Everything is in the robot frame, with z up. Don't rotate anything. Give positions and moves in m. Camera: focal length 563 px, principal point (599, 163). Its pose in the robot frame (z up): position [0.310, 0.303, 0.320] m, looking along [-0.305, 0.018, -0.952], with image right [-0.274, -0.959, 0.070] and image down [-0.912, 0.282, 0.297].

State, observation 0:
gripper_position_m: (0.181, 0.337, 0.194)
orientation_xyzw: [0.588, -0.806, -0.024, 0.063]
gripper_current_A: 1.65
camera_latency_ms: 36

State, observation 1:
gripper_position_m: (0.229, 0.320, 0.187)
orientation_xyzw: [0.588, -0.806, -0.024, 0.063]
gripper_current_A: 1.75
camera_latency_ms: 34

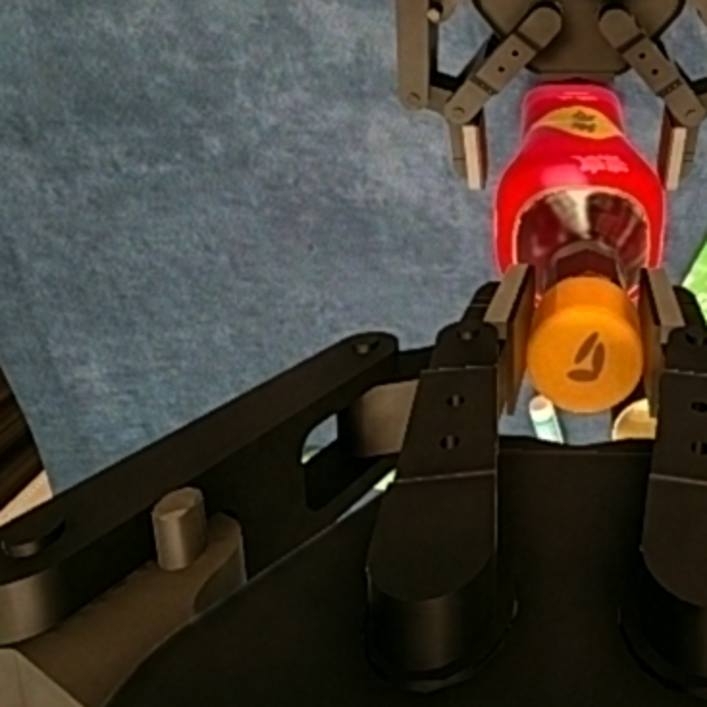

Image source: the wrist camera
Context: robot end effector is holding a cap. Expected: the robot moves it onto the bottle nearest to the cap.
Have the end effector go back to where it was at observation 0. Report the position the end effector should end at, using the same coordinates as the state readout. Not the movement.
(0.181, 0.337, 0.194)
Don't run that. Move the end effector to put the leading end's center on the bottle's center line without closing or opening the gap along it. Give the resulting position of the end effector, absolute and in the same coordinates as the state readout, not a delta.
(0.231, 0.319, 0.187)
